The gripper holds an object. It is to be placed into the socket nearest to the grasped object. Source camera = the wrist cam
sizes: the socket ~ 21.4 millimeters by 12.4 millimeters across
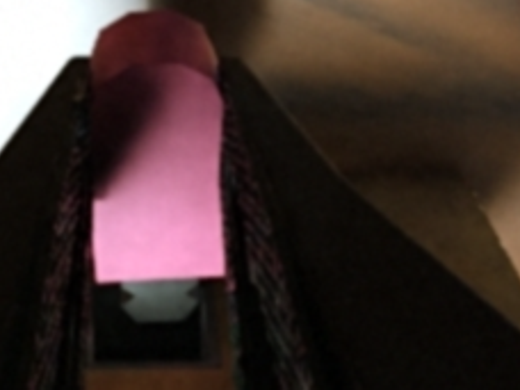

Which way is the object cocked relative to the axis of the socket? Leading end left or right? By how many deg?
Right, 1°
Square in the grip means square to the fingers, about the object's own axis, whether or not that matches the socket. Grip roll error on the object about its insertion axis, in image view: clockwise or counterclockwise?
counterclockwise
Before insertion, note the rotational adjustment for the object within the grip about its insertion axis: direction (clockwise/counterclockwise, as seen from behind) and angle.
Clockwise, 3°
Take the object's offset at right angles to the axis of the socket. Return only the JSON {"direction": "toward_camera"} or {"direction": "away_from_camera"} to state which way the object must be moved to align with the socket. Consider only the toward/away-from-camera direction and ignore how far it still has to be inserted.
{"direction": "away_from_camera"}
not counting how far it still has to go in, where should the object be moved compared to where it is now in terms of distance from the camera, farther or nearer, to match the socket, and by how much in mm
farther, 2 mm
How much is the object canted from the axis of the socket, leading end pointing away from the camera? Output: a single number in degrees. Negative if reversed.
0
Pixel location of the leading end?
(159, 306)
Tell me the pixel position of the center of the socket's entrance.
(146, 322)
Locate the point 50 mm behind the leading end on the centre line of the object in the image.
(154, 85)
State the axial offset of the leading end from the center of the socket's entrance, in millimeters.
8 mm
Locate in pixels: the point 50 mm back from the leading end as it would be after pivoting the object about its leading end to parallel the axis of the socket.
(157, 83)
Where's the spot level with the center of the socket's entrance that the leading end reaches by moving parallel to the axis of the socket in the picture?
(160, 334)
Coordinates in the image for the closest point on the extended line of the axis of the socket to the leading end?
(146, 295)
